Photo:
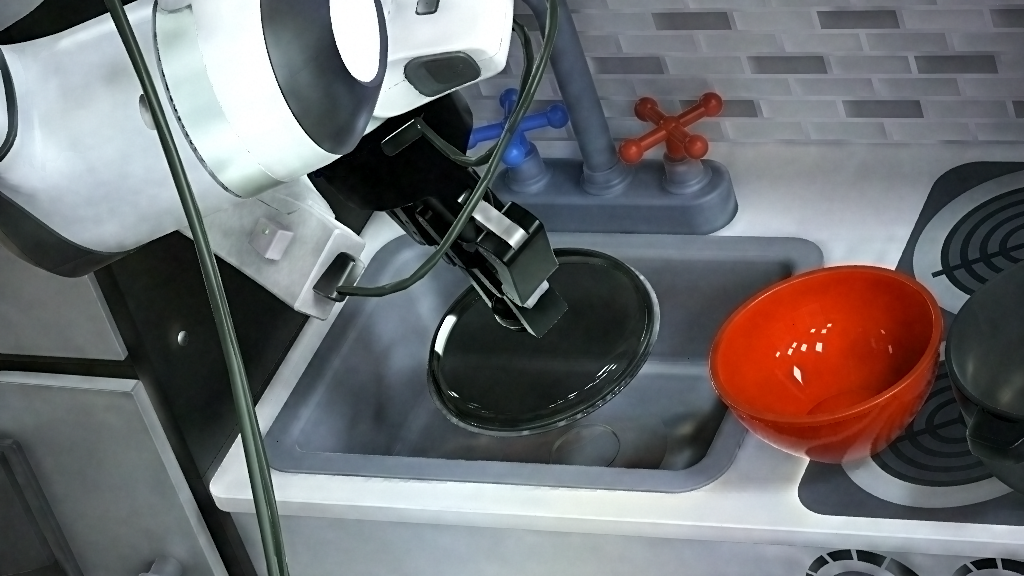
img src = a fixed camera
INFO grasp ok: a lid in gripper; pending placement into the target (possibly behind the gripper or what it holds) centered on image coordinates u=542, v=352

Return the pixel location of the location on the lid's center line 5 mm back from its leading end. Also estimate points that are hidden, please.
(540, 339)
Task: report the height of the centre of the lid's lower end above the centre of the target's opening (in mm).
11
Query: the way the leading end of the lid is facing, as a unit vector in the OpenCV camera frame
[0.34, 0.68, 0.65]
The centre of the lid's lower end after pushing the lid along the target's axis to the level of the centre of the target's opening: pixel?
(549, 363)
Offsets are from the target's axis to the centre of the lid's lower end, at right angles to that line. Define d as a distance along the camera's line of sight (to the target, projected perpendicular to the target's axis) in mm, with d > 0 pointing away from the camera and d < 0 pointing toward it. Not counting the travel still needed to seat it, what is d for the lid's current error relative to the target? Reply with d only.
-11
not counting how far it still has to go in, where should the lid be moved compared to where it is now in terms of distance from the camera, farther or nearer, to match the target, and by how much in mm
farther, 11 mm
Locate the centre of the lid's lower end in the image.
(543, 346)
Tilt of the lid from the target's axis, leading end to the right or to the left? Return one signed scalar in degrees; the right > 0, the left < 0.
5
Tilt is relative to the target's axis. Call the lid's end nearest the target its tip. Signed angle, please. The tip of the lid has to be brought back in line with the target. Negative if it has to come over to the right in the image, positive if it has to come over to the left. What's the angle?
5°
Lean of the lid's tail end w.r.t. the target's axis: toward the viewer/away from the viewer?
toward
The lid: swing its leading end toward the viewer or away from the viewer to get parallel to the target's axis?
toward
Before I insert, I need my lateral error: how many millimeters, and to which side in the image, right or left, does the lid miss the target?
2 mm, right
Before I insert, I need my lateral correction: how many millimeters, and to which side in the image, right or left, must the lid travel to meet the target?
2 mm, left
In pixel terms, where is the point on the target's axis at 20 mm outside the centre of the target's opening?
(531, 321)
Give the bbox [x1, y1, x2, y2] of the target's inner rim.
[282, 245, 801, 471]
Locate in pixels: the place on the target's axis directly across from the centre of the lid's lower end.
(536, 334)
